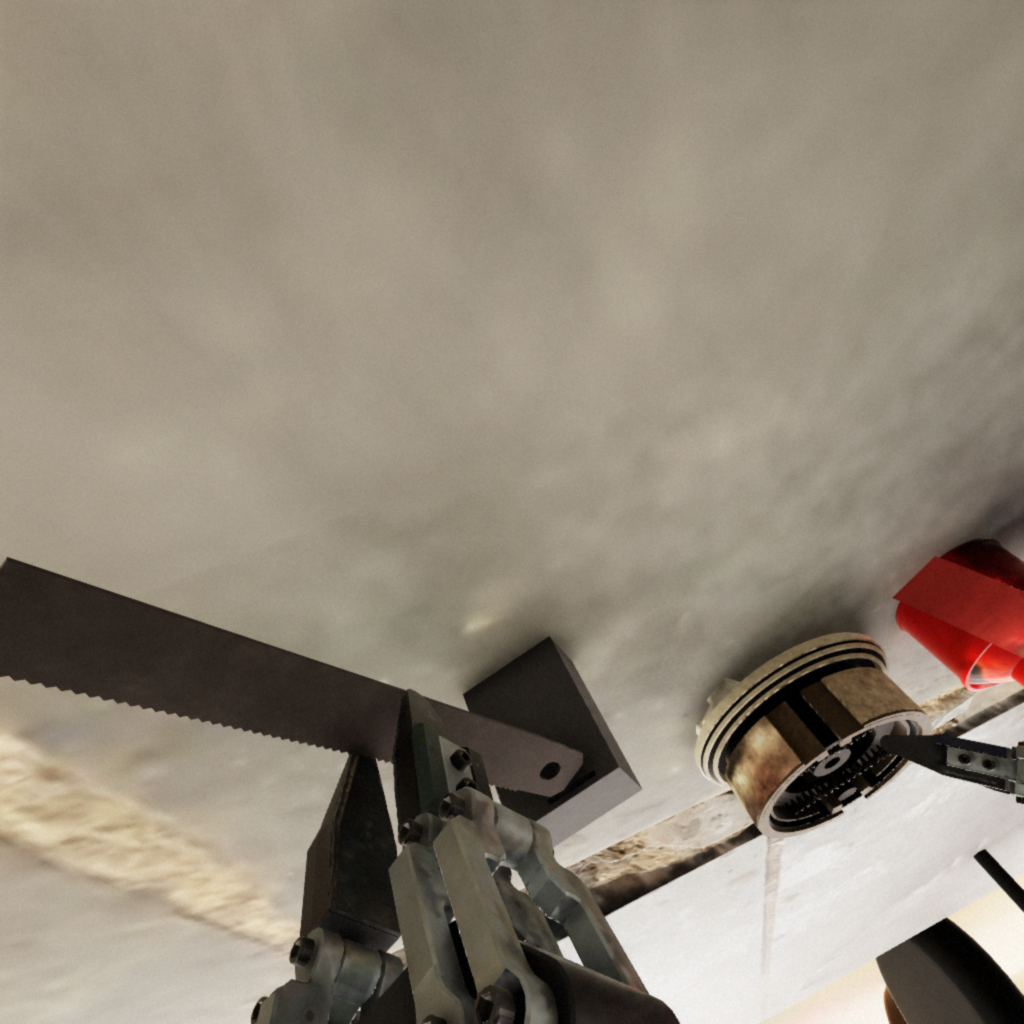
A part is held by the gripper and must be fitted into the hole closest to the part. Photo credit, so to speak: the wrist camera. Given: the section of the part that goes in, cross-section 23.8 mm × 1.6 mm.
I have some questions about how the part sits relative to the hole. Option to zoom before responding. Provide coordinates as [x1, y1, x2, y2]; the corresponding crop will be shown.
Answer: [430, 630, 660, 860]
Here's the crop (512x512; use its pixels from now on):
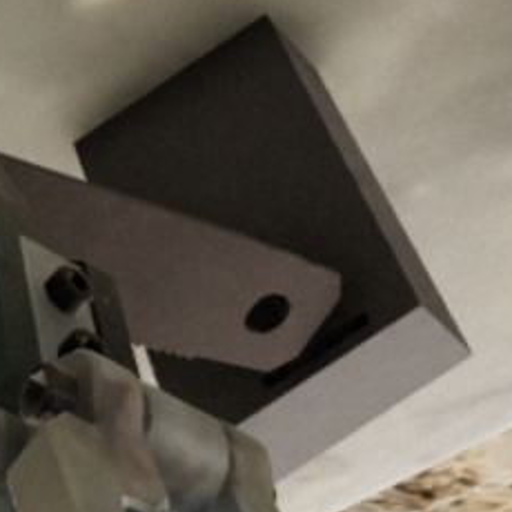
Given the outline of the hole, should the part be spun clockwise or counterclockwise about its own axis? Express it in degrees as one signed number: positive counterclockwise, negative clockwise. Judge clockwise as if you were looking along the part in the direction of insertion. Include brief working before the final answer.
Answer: Across its leading end, its midline runs from x=290, y=359 to x=341, y=290
Matched to the hole, that would run from x=285, y=350 to x=347, y=298
So it's rolled about 14° counterclockwise
So: -14
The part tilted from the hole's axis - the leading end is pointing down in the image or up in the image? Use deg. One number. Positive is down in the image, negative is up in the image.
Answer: -8
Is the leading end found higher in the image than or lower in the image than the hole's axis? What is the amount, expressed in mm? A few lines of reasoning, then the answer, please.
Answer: Leading end at x=316, y=324, hole at x=314, y=351
Gap along the axis ≈ 4.7 mm
Pushed straight in, it lands at x=325, y=332
Its miss has a component of 16.9 px up in the image
Scale that way ≈ 5.31 px/mm
Offset = 16.9 / 5.31 = 3.2 mm
So: 3.2 mm higher
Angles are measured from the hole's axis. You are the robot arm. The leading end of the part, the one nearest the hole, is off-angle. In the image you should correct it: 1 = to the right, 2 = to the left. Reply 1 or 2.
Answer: 2
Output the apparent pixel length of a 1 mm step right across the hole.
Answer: 4.8
